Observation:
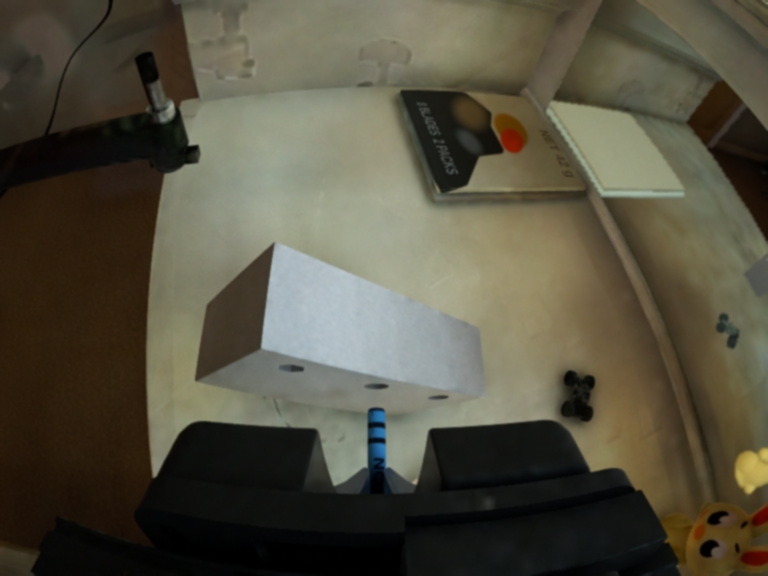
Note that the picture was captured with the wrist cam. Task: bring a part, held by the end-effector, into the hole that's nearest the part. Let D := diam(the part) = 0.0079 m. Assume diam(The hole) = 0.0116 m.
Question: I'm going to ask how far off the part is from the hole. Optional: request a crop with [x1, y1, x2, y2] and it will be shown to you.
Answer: [310, 350, 430, 470]
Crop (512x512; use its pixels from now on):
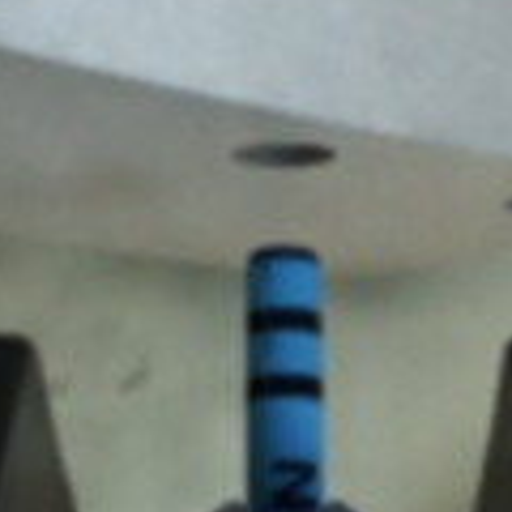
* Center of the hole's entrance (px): [283, 155]
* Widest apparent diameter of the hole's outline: 109 px
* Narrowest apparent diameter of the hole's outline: 24 px
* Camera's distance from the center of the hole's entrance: 17.8 cm
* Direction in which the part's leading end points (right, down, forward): [-0.01, -0.81, 0.59]
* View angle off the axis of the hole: 77 deg
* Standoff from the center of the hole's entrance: 10.8 mm
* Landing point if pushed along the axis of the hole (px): [282, 155]

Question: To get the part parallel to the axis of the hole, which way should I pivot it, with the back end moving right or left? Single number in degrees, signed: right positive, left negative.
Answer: 0

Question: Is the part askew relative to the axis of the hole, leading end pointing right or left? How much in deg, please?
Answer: 0 deg

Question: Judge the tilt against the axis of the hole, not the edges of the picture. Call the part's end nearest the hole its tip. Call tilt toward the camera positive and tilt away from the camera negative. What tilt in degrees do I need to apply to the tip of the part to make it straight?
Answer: +9°
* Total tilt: 9 deg
